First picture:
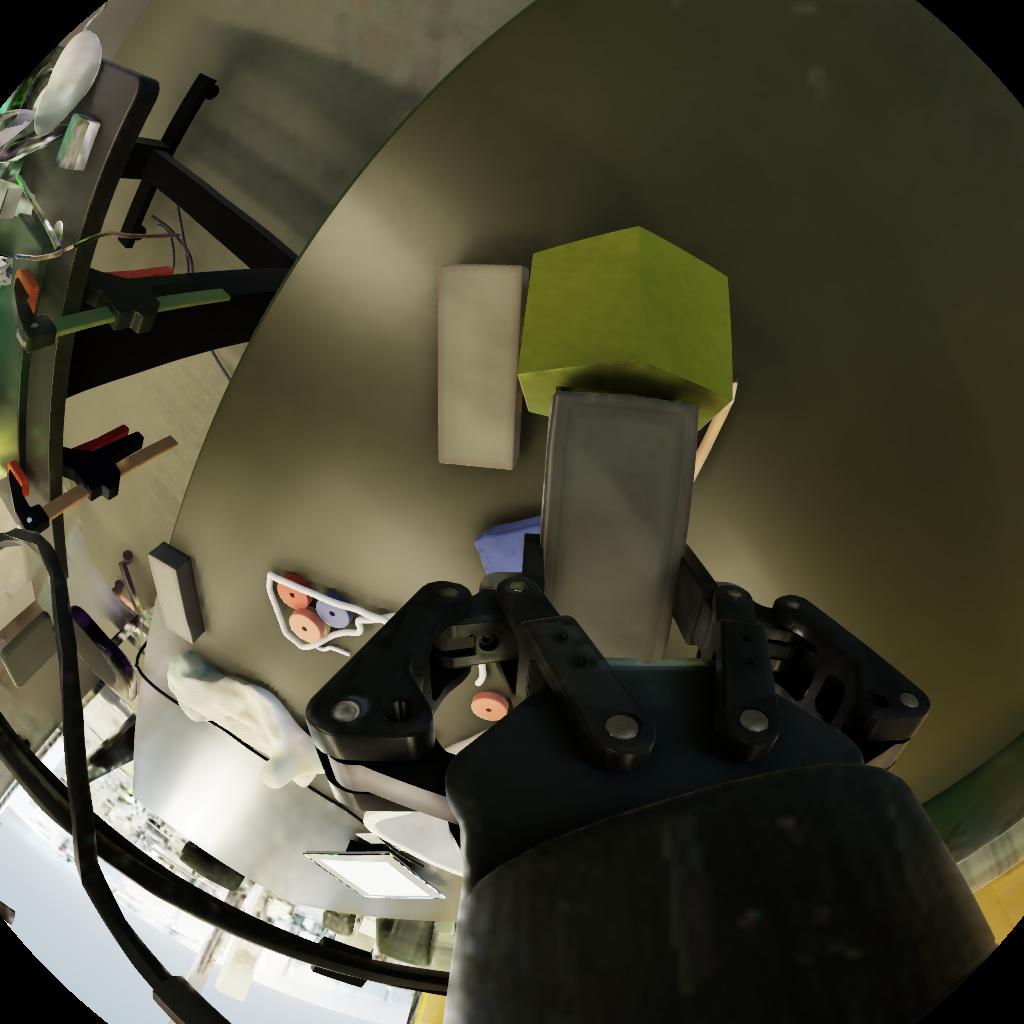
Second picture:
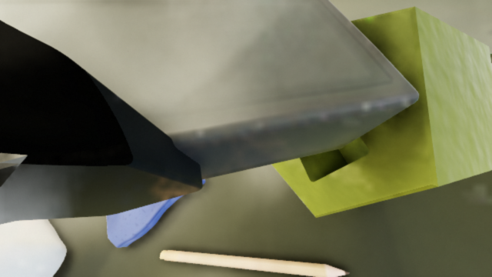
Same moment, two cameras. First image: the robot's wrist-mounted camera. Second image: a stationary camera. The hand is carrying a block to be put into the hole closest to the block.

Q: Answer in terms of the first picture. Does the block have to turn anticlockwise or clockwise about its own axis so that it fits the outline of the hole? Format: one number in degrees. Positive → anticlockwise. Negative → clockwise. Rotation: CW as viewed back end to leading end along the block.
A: +5.8
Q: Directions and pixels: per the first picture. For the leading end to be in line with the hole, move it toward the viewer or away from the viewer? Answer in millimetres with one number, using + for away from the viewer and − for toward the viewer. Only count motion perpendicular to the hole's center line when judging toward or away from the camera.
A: +25.1
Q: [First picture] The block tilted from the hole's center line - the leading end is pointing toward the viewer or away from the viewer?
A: toward
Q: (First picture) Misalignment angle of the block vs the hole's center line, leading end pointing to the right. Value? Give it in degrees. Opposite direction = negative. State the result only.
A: +0.1
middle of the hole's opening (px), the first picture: [620, 405]
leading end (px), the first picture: [621, 398]
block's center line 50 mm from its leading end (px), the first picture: [608, 534]
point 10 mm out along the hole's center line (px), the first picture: [618, 428]
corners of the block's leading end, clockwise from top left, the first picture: [554, 387], [700, 403], [674, 408], [550, 395]
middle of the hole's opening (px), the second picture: [307, 121]
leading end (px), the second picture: [333, 73]
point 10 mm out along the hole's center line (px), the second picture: [291, 121]
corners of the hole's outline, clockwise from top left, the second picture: [303, 61], [371, 152], [311, 184], [275, 106]
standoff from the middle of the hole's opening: 5.4 mm
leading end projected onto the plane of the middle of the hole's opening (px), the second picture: [343, 74]
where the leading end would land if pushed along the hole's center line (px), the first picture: [622, 384]
